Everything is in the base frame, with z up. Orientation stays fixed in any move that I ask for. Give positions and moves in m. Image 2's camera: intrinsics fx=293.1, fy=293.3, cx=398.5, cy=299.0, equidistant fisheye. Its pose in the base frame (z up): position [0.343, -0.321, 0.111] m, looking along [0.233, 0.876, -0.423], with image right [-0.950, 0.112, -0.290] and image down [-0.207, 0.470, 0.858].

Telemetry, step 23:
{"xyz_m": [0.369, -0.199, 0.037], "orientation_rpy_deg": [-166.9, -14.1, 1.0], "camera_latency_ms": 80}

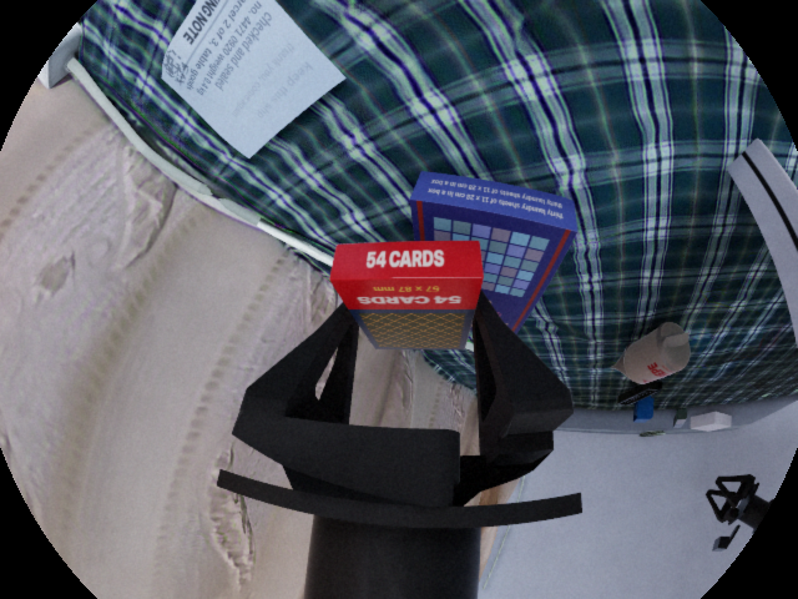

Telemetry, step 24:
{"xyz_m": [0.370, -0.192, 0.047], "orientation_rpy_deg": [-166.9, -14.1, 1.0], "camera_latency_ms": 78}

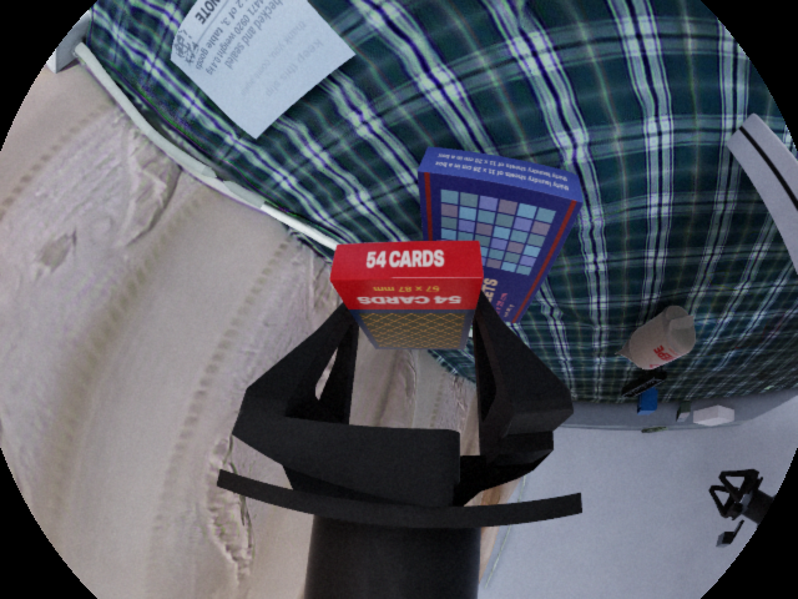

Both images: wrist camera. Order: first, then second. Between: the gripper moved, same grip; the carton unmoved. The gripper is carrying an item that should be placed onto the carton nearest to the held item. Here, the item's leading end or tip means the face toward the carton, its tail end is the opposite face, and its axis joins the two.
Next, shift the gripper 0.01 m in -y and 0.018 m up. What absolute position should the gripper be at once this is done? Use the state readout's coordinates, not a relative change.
[0.370, -0.202, 0.065]
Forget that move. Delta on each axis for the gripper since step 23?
[0.001, 0.007, 0.010]
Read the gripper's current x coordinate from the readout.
0.370
